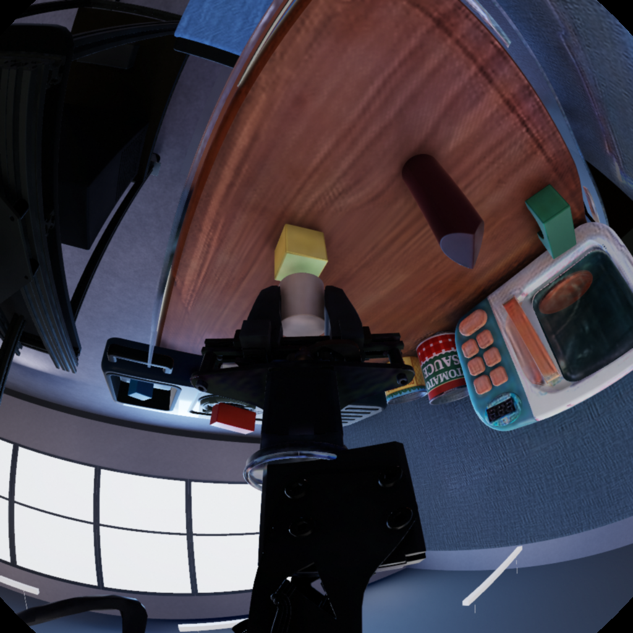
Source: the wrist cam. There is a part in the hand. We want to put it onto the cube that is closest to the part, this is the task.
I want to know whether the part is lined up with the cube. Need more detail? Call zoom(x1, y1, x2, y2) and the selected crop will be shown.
zoom(210, 200, 360, 350)
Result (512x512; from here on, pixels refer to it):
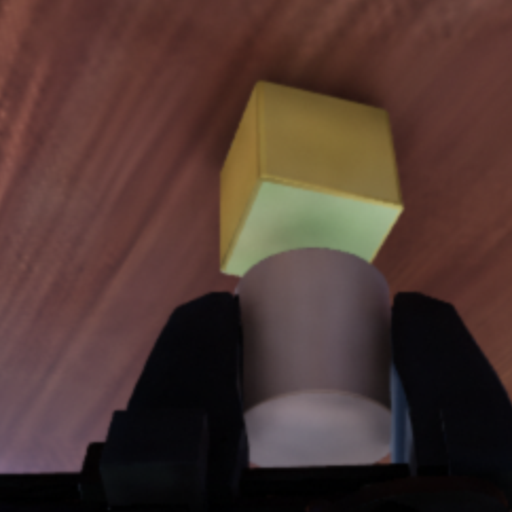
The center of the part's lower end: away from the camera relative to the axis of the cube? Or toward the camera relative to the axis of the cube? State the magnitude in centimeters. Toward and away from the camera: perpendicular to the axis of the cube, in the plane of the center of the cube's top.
toward, 0.37 cm
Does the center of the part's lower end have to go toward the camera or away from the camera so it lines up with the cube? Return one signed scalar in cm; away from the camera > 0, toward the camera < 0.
0.37
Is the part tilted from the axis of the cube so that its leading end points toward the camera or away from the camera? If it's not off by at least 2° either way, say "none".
none
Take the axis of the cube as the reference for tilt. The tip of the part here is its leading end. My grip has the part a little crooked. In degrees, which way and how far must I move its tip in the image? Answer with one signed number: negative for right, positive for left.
2°
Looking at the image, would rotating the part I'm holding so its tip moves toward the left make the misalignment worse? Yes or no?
No
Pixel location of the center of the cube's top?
(309, 241)
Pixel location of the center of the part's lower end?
(311, 297)
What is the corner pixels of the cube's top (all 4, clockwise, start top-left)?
(259, 175), (407, 207), (352, 298), (217, 274)
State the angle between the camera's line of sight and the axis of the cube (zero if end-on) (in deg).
48°
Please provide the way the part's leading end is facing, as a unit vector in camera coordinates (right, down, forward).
[-0.05, -0.85, 0.53]
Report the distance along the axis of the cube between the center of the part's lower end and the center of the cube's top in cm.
1.74 cm
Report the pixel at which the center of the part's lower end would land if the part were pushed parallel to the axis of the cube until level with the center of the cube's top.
(307, 229)
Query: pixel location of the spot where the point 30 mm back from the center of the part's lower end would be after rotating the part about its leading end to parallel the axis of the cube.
(322, 434)
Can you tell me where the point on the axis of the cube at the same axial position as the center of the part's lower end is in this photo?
(314, 309)
